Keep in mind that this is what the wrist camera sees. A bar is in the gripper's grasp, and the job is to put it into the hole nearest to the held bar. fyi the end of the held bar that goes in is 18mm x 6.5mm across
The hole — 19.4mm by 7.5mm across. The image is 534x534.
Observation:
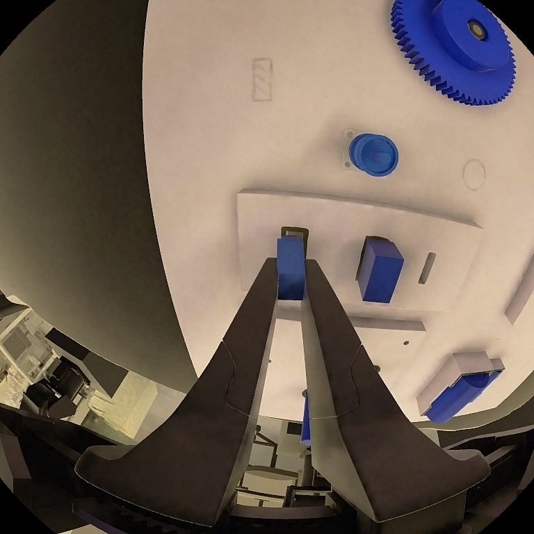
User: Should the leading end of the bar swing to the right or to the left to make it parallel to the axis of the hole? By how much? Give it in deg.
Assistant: right, 6°
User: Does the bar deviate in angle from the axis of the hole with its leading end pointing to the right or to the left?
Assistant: left
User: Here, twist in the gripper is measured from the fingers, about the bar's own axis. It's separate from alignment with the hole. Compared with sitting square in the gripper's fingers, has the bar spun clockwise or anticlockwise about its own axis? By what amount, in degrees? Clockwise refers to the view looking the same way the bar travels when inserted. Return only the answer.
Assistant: anticlockwise, 2°
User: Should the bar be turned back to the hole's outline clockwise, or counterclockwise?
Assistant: clockwise
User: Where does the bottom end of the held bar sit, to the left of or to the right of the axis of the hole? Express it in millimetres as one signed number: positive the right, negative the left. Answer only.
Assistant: -1.8
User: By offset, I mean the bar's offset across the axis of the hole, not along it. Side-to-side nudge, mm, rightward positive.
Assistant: 1.8 mm
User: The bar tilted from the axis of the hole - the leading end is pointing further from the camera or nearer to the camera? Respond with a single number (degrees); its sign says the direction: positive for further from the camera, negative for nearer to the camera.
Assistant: 7
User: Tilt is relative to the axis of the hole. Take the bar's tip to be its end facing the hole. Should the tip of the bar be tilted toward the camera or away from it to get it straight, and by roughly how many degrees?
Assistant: Toward the camera, 7°
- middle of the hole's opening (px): [293, 252]
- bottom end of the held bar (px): [288, 255]
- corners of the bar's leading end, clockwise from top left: [281, 235], [296, 235], [295, 274], [280, 274]
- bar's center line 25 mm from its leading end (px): [290, 285]
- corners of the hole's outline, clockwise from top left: [286, 230], [303, 232], [299, 272], [283, 270]
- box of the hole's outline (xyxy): [283, 230, 303, 272]
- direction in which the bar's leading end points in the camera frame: [0.05, -0.42, 0.90]
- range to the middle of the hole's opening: 10.2 cm
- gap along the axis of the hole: 4.3 mm
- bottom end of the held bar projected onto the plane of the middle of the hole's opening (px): [289, 250]
